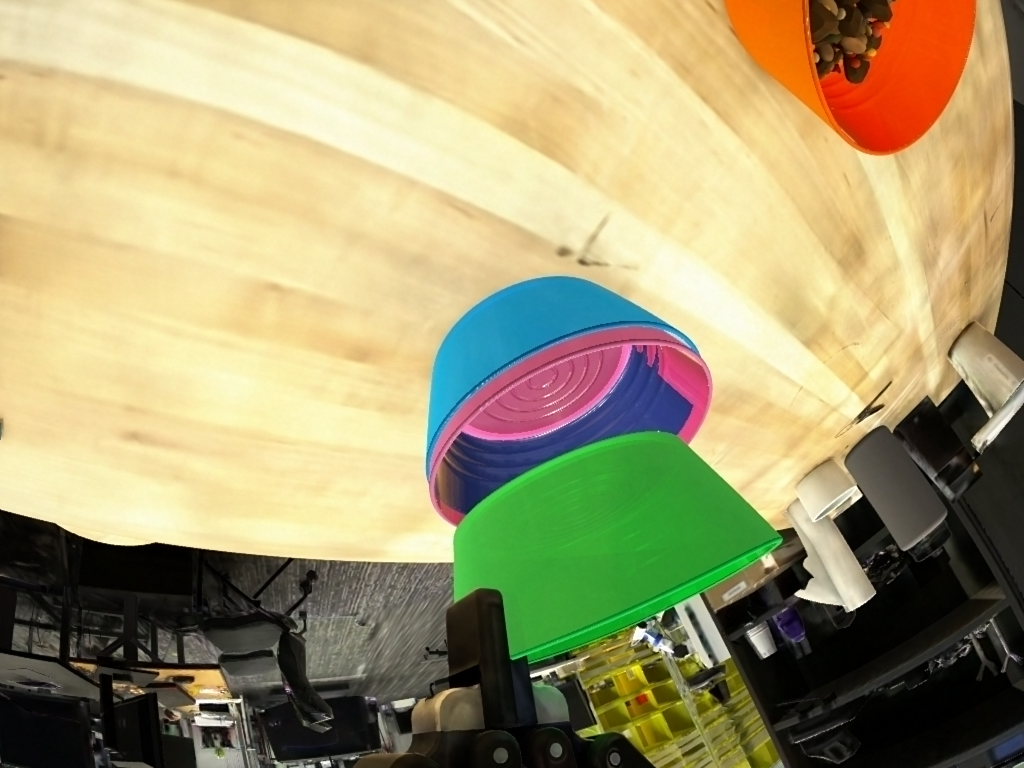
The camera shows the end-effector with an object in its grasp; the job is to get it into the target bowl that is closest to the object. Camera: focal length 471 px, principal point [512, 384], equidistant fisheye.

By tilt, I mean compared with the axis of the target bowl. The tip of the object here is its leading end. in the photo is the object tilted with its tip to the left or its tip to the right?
right

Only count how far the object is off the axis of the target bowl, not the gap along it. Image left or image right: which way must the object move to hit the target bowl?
Image right

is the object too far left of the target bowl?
yes

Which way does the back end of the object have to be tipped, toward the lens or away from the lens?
Toward the lens
